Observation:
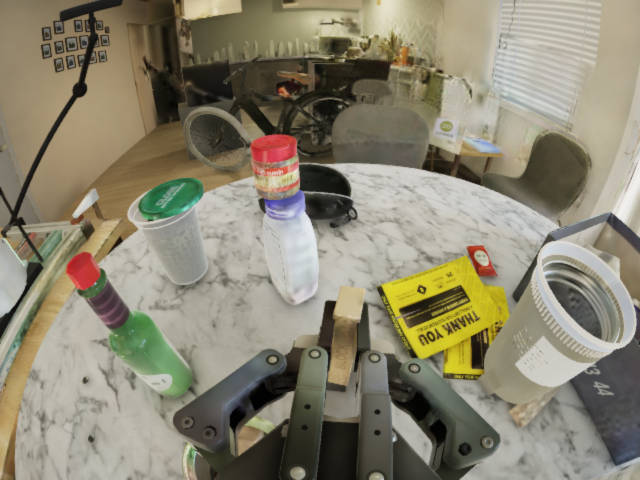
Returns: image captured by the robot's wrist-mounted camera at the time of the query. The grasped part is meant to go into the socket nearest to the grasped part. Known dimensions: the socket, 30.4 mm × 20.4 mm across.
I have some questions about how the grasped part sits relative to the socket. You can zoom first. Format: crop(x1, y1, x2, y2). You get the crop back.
crop(250, 290, 390, 430)
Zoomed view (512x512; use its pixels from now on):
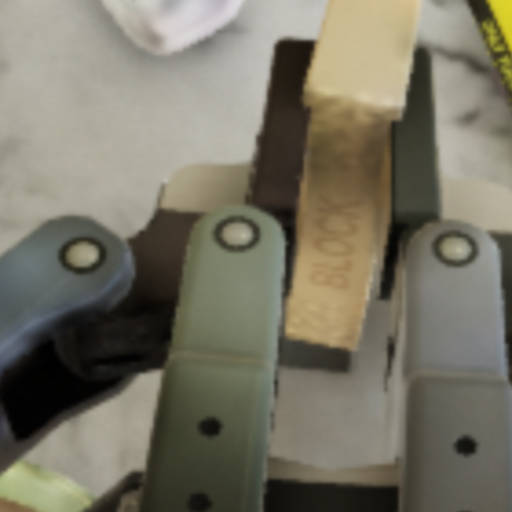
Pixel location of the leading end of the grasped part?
(331, 295)
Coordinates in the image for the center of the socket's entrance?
(315, 307)
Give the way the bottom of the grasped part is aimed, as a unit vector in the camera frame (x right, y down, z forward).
[-0.02, 0.84, 0.54]
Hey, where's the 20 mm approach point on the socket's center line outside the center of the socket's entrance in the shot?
(319, 270)
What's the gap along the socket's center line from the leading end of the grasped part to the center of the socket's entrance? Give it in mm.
17.4 mm
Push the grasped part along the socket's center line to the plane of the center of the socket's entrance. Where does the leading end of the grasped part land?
(327, 325)
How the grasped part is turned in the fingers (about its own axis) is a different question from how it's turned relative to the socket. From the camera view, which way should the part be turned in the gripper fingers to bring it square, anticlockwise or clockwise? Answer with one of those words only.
anticlockwise
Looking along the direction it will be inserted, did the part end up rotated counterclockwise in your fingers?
No
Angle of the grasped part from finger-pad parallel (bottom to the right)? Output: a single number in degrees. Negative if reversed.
0
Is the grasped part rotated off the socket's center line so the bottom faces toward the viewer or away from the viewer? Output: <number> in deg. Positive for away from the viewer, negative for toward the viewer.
-7
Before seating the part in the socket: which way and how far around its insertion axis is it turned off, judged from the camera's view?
clockwise 7°
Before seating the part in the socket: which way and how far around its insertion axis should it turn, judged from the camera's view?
counterclockwise 7°
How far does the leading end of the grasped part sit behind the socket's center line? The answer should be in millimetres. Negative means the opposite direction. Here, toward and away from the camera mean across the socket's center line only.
-4.2
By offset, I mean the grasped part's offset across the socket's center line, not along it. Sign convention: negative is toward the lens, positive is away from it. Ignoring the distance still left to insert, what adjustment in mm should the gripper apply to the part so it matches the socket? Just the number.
4.2
